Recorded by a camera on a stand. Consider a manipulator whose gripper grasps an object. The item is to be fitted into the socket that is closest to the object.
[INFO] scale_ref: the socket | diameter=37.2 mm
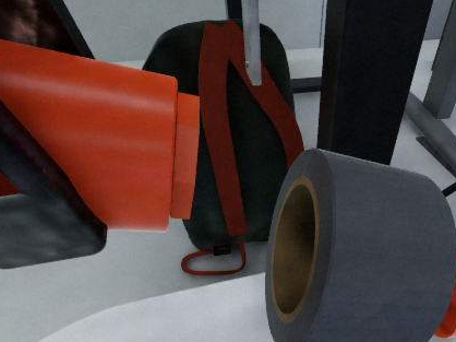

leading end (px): [192, 160]
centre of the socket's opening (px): [290, 247]
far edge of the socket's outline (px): [275, 240]
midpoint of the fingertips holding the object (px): [74, 180]
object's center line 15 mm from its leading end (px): [121, 150]
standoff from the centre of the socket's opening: 29.5 mm
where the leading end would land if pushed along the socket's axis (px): [306, 182]

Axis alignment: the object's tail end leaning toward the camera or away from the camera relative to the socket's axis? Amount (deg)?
3° toward

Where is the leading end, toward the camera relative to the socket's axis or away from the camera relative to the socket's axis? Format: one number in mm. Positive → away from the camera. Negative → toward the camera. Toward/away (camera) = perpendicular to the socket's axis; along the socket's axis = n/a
-5.2

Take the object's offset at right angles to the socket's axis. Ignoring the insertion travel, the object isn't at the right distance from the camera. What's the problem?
It's too close to the camera.
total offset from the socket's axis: 19.4 mm
